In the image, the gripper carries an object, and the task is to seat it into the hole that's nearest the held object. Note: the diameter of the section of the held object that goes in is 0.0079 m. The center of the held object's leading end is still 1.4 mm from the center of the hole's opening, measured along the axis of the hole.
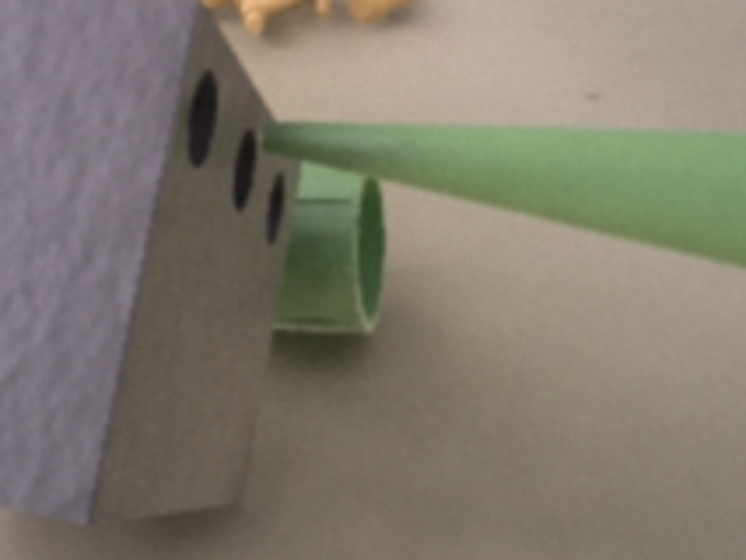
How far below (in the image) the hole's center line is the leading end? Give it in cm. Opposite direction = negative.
-0.44
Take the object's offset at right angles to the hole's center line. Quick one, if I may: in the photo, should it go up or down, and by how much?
Down, 4.4 mm
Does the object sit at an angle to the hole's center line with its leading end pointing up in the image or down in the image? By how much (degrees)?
Up, 0.1°
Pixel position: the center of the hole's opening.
[244, 170]
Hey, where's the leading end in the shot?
[258, 135]
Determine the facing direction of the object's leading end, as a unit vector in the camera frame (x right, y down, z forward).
[-0.97, -0.12, 0.22]
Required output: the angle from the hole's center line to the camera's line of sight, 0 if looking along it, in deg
76.7°
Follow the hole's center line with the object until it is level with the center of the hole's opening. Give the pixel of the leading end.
[247, 133]
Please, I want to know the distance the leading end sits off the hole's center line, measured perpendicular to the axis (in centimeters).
0.46 cm
